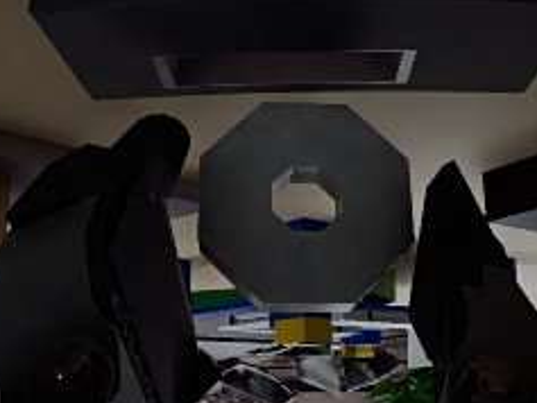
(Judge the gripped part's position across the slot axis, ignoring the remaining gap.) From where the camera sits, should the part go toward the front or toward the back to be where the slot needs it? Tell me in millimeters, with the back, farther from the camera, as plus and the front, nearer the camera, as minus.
-10.2 mm
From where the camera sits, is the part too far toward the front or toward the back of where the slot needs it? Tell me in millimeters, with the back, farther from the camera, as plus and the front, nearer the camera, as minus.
+10.2 mm
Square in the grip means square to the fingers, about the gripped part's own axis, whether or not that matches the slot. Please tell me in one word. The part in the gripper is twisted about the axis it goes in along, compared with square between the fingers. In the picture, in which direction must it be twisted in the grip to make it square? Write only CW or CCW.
CCW
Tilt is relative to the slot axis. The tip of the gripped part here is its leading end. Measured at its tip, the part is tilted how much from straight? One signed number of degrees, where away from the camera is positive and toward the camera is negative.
+5°
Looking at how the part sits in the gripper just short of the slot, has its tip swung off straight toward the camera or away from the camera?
Its tip has swung 5° away from the camera.
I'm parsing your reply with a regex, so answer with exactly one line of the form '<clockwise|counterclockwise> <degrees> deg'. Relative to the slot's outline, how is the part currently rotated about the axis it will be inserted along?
clockwise 5 deg
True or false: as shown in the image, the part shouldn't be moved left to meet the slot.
False
